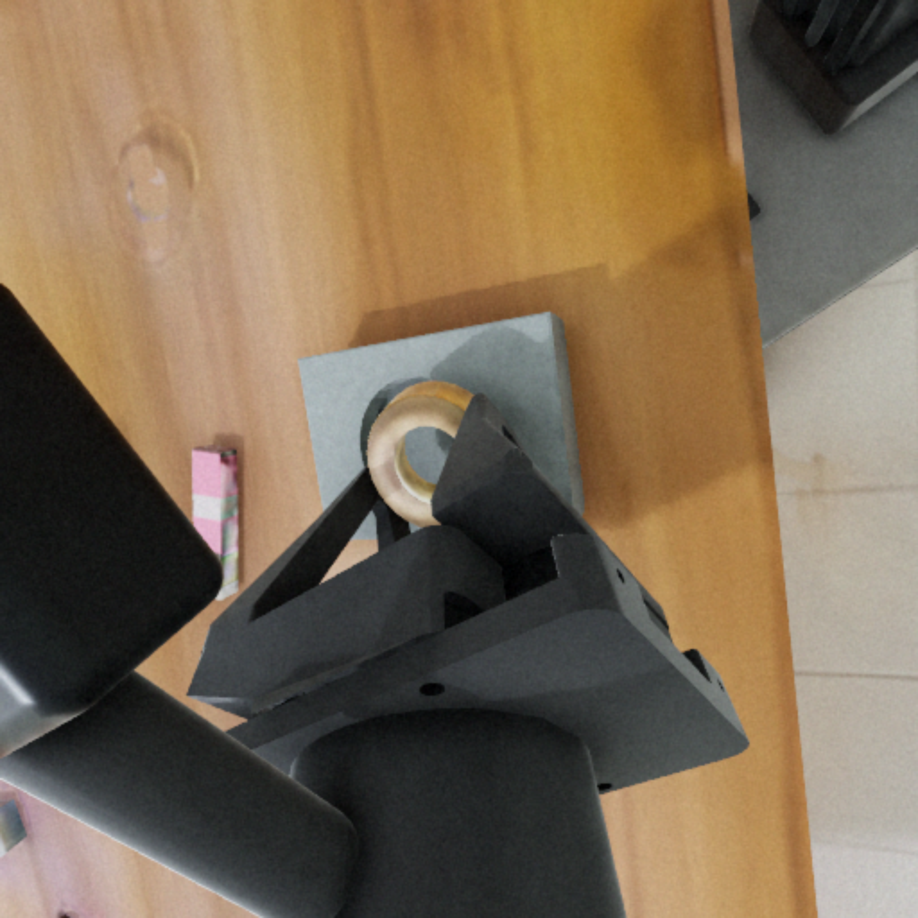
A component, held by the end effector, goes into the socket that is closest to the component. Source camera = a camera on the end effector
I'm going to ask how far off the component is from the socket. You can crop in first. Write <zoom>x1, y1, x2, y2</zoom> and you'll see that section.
<zoom>260, 260, 610, 610</zoom>
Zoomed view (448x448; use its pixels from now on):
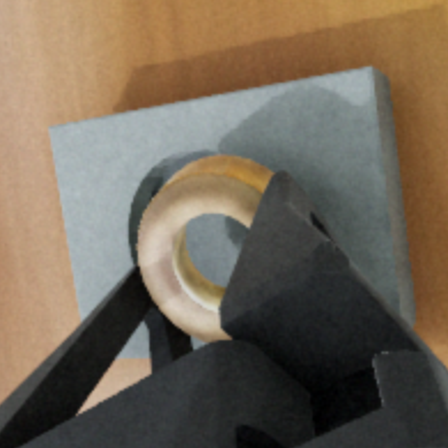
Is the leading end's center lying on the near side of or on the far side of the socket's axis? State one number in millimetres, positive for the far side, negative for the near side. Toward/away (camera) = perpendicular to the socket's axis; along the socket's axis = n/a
-13.1
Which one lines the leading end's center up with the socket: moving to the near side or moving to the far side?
Far side
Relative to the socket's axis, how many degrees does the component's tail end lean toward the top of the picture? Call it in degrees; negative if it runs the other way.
-15
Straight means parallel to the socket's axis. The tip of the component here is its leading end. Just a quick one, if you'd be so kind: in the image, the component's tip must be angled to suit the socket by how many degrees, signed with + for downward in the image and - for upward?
+15°
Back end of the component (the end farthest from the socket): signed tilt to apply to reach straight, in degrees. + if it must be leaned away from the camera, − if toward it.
4°
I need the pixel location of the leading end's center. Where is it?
[229, 242]
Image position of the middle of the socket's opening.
[197, 237]
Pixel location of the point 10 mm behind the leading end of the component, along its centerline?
[221, 256]
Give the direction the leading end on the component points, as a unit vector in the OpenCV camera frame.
[0.18, -0.37, 0.91]
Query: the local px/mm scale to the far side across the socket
3.2
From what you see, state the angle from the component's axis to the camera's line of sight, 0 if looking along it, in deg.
24
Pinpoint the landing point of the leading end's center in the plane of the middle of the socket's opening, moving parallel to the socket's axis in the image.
[243, 237]
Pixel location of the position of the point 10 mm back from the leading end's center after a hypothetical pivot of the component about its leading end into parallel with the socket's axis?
[215, 247]
